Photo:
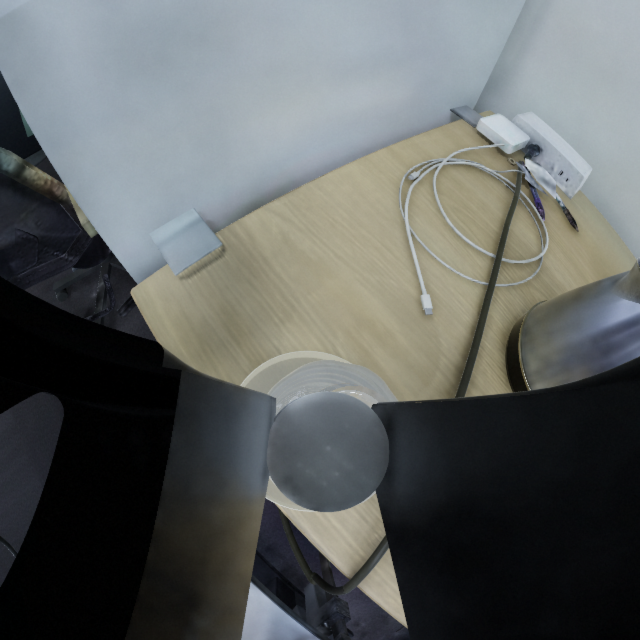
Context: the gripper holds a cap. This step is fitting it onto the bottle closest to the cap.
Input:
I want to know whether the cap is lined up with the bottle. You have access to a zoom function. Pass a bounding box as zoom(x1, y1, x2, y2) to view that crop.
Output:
zoom(200, 370, 440, 610)
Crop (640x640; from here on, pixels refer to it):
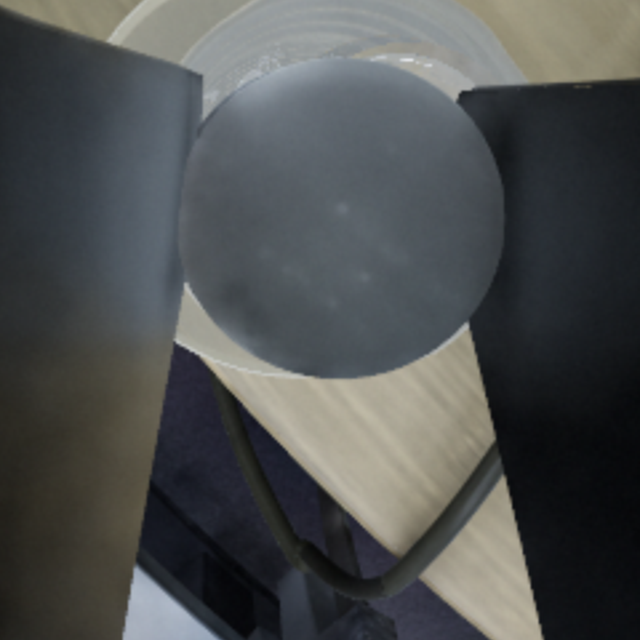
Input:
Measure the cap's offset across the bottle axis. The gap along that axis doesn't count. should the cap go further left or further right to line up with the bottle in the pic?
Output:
further right
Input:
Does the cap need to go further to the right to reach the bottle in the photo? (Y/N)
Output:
Y
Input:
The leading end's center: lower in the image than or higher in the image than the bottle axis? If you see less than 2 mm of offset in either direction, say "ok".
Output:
Lower
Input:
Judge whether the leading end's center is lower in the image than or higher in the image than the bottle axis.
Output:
Lower
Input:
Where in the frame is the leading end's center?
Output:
(329, 214)
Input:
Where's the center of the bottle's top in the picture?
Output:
(413, 159)
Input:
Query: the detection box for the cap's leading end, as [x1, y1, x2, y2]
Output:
[172, 62, 481, 364]
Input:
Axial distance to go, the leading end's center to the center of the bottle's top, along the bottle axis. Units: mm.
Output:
Can't tell exactly from nearly end-on: probably 1 to 12 mm. A side view would help.
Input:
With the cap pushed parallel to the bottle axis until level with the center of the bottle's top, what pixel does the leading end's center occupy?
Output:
(320, 212)
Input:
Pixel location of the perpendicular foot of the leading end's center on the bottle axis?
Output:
(431, 156)
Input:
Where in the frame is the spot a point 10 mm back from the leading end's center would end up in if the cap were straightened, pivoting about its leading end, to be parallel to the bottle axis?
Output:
(343, 218)
